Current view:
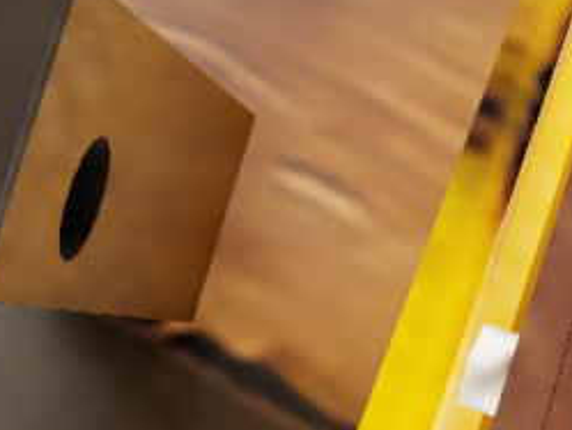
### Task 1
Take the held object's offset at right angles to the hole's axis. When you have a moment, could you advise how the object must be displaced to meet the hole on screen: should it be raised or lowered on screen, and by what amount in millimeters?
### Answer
Raised, 2.9 mm
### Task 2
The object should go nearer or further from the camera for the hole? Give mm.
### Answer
Nearer, 4.0 mm.
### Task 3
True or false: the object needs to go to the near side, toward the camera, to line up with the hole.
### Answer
True
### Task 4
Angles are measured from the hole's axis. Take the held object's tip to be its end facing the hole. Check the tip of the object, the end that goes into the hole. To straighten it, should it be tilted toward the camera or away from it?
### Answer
Away from it
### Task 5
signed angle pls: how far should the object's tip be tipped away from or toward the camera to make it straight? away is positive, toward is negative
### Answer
+3°
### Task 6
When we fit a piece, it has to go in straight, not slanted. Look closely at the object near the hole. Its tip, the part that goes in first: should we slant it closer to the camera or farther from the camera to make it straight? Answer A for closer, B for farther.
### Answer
B
